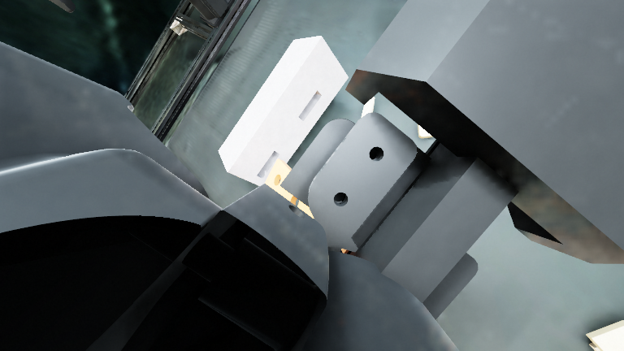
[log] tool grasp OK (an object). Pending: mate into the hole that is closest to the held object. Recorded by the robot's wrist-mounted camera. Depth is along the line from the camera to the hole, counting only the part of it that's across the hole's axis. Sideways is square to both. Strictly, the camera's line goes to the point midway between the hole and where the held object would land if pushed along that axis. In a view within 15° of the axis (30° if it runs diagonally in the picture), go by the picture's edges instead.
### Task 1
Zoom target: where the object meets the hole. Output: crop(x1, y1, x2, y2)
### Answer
crop(230, 120, 340, 230)
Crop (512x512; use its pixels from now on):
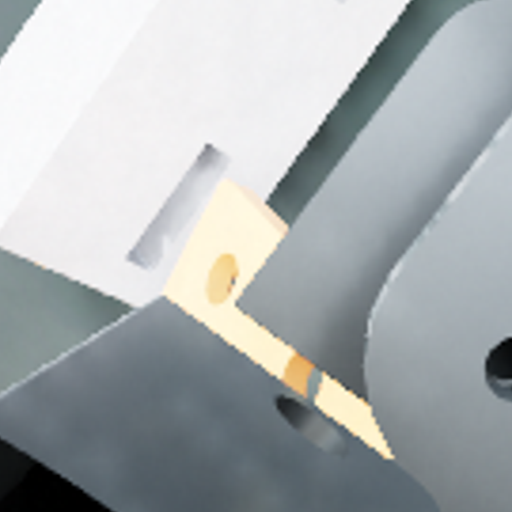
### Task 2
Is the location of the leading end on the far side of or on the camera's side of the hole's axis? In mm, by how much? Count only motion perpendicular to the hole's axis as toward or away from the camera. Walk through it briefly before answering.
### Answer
Leading end at (202,239), hole at (179,208)
Gap along the axis ≈ 15.0 mm
Pushed straight in, it lands at (178,210)
Its miss has a component of 1.0 px away from the camera
Scale that way ≈ 3.76 px/mm
Offset = 1.0 / 3.76 = 0.3 mm
So: 0.3 mm to the far side
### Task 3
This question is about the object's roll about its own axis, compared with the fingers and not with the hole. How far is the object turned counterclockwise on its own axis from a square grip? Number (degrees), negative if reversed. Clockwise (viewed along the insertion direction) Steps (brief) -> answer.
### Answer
Across its leading end, its midline runs from (171,295) to (234,180)
Square in the fingers, that would run from (162,292) to (242,185)
So it's rolled about 9° counterclockwise
So: 9
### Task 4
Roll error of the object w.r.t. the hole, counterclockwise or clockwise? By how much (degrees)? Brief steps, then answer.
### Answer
Across its leading end, its midline runs from (171,295) to (234,180)
Matched to the hole, that would run from (163,292) to (242,184)
So it's rolled about 8° counterclockwise
So: 8 deg counterclockwise
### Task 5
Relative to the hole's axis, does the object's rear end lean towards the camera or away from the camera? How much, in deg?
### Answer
0 deg
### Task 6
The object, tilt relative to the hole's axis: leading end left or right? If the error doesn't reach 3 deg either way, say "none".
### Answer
none
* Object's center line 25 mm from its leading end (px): (247,295)
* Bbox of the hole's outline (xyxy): [123, 141, 233, 272]
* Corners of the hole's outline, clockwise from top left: (207,141), (233,158), (152,272), (123,259)
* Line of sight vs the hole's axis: 32 deg
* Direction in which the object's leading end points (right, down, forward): [-0.50, -0.46, 0.73]
